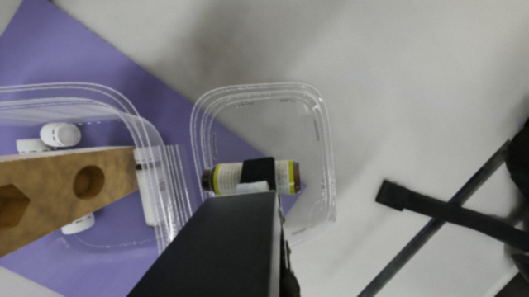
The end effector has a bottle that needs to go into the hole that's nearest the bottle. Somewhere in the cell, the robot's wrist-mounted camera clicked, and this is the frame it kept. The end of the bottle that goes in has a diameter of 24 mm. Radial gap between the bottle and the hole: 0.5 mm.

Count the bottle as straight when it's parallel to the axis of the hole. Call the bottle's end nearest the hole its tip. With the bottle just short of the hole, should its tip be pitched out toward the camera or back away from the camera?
Out toward the camera

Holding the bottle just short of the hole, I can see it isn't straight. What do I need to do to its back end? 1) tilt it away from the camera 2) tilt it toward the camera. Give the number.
1

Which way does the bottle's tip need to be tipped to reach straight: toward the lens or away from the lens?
Toward the lens, by 16°.
